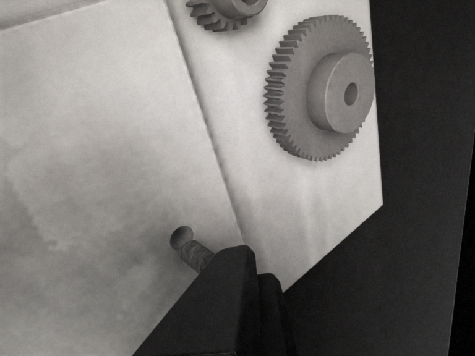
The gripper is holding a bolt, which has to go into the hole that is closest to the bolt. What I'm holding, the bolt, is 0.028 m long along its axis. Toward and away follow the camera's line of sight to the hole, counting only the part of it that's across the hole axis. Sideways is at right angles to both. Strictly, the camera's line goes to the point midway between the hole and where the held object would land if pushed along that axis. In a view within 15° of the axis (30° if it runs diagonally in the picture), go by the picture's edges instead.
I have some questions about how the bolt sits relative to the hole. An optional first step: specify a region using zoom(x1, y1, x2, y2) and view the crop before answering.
zoom(140, 180, 240, 280)
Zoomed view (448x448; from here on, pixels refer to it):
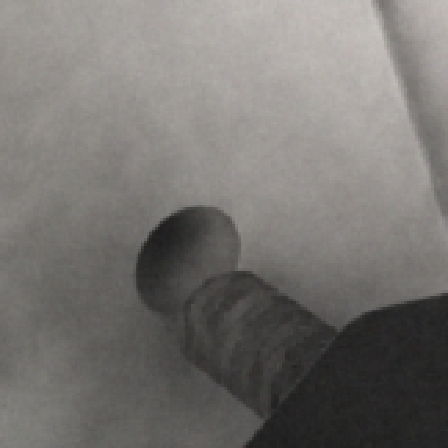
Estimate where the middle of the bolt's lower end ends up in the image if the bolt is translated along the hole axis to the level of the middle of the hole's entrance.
[201, 299]
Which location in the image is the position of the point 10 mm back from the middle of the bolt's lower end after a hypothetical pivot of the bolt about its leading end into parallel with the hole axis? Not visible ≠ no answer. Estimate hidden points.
[290, 374]
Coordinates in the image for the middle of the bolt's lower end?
[222, 317]
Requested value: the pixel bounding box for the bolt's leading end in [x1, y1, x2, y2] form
[176, 267, 266, 366]
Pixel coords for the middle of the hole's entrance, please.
[190, 262]
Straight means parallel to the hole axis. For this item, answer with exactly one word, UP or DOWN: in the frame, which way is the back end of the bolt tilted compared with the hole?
UP
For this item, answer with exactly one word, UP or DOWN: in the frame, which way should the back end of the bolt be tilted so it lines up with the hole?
DOWN
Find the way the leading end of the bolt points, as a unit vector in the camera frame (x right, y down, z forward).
[-0.63, -0.23, 0.74]
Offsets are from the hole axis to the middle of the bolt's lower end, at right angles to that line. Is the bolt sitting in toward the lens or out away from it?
out
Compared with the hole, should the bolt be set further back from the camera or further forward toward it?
Further forward
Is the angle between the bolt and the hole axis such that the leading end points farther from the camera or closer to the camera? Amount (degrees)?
Closer, 1°
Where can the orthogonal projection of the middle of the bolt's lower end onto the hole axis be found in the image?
[210, 279]
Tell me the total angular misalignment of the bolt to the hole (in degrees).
3°
